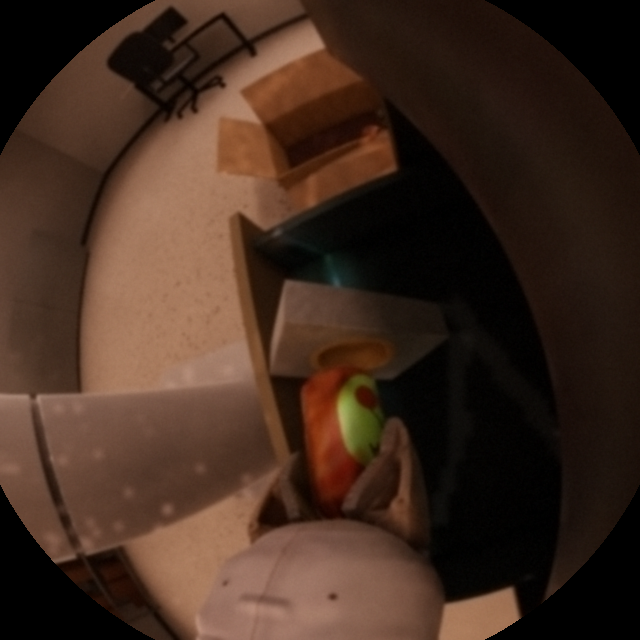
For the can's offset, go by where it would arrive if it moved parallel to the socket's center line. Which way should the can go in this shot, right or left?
It should go right.
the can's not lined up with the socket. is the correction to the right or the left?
to the right
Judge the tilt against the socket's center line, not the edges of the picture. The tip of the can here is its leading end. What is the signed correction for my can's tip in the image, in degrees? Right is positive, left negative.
5.5°
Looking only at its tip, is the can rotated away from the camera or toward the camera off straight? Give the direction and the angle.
Away from the camera, 12.5°
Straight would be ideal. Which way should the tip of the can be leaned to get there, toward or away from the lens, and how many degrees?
Toward the lens, 12.5°
